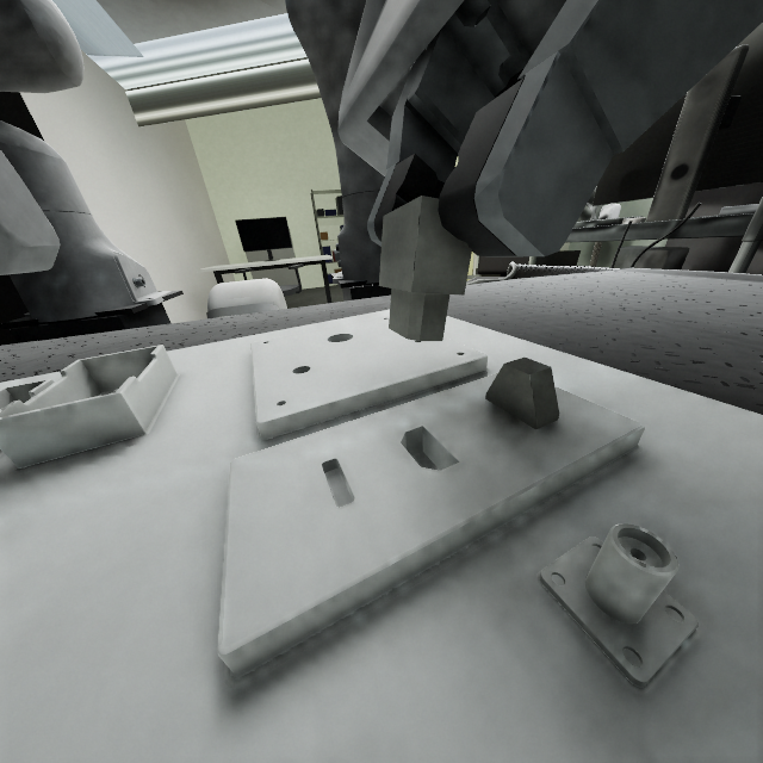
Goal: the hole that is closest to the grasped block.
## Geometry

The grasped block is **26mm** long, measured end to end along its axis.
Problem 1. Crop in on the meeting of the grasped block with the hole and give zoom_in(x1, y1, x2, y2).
zoom_in(220, 110, 630, 520)
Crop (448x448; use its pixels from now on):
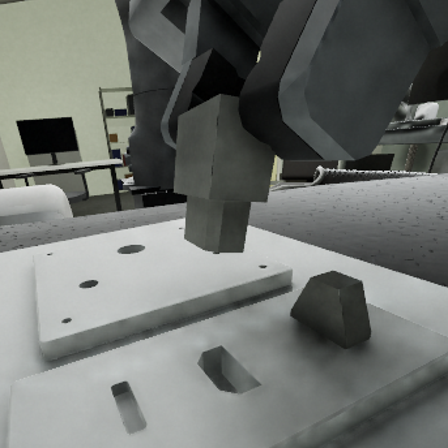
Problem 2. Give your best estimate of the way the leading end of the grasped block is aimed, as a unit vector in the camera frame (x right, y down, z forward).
[-0.07, 0.93, 0.36]
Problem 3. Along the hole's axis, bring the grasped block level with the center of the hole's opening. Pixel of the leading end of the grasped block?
[213, 360]
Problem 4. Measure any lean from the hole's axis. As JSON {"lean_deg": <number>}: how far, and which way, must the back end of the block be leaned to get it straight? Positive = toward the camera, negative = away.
{"lean_deg": 7}
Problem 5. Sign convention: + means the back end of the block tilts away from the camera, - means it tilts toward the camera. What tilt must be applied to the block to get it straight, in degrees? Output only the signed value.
-7
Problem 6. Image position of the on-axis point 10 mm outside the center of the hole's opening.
[223, 338]
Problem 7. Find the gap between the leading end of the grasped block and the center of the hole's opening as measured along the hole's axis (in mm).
34 mm
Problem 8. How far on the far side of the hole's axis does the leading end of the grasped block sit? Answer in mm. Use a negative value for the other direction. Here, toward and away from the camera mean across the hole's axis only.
3
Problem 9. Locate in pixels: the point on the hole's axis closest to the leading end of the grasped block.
[223, 248]
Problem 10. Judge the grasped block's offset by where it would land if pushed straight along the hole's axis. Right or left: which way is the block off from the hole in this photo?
It's off to the left.
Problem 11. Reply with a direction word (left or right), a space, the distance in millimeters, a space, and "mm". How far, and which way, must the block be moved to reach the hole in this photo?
right 3 mm
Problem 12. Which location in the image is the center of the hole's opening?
[223, 369]
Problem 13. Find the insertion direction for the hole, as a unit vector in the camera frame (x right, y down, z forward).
[0.08, 0.88, 0.46]
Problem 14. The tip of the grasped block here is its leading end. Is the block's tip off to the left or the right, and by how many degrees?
The left, 8°
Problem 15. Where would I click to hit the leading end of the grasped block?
[209, 244]
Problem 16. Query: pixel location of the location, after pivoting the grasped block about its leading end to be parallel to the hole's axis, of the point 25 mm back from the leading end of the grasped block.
[206, 117]
